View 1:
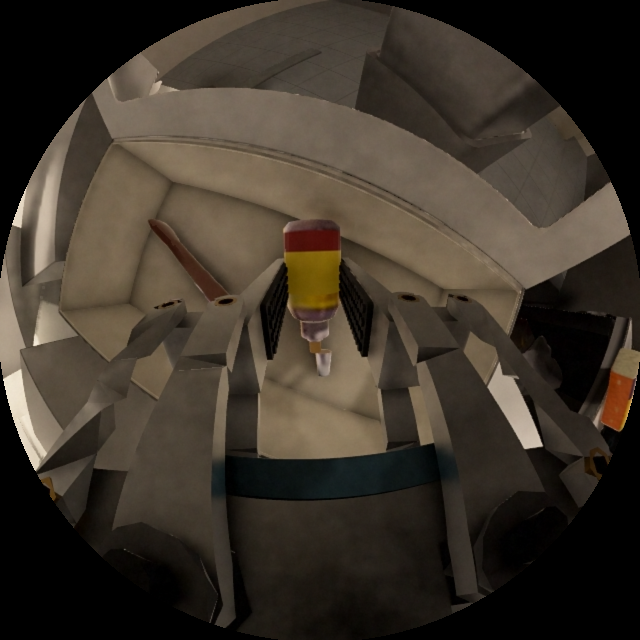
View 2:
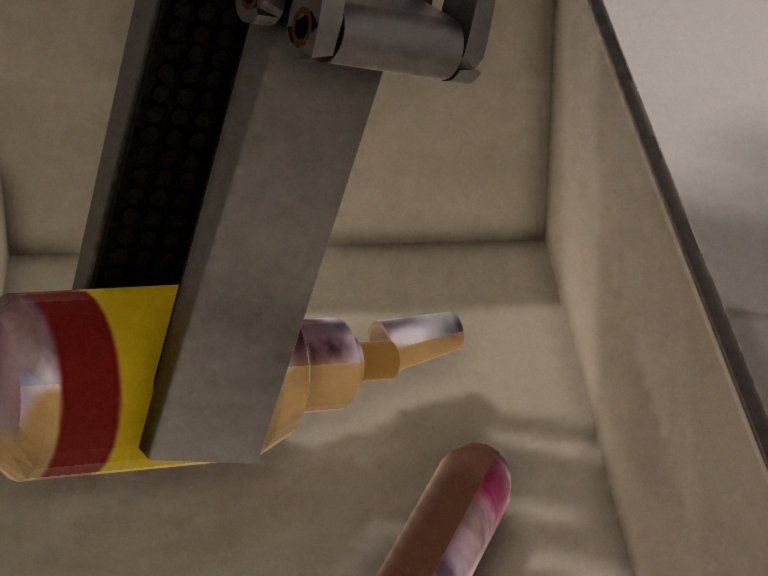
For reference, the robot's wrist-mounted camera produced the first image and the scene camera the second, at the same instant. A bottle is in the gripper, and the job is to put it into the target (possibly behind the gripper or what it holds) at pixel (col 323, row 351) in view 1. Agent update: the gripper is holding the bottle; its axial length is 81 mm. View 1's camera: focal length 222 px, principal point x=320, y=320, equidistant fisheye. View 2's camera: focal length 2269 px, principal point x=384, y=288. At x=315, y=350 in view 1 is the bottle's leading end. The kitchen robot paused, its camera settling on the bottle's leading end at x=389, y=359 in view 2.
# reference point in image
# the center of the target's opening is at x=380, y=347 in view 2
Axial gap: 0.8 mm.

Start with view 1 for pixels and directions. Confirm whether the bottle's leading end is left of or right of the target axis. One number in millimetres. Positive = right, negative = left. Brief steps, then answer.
Leading end at x=315, y=350, target at x=323, y=351
Gap along the axis ≈ 0.8 mm
Pushed straight in, it lands at x=315, y=351
Its miss has a component of 7.8 px left
Scale that way ≈ 1.52 px/mm
Offset = 7.8 / 1.52 = 5.1 mm
So: -5.1

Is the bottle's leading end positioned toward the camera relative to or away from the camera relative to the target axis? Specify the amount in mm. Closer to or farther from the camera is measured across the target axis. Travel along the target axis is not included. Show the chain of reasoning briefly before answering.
View 1: leading end at x=315, y=350, target at x=323, y=351
View 2: leading end at x=389, y=359, target at x=380, y=347
Let g be the gap along the axis, d the offset away from view 1's camera, and s the offset to the right in view 1
s ≈ -5.1 mm
In view 1 it looks 0.7 mm out along the axis: 0.95 g + 0.3 d + 0.01 s = 0.7
In view 2 it looks 2.6 mm across the axis (down is positive): 0.84 d - 0.54 s = 2.6
Solving: g = 0.8 mm, d = -0.2 mm
So: toward, 0.2 mm

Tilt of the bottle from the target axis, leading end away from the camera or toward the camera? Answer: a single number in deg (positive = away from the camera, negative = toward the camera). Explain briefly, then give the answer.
If it were straight, the bottle would be seen about 73° from end-on
It's seen about 63° from end-on
Its back end leans 73 - 63 = 10° toward the camera, so its leading end points away from the camera
So: 10
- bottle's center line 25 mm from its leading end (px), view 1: x=314, y=314
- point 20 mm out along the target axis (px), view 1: x=322, y=321
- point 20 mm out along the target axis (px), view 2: x=287, y=369
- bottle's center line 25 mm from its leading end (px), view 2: x=274, y=368
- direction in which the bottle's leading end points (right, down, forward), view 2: [0.86, -0.05, 0.51]
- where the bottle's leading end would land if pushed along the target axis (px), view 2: x=393, y=358

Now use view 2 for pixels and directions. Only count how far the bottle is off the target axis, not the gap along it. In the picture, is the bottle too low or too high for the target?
It's too low in the picture.

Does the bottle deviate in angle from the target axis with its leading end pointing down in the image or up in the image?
down
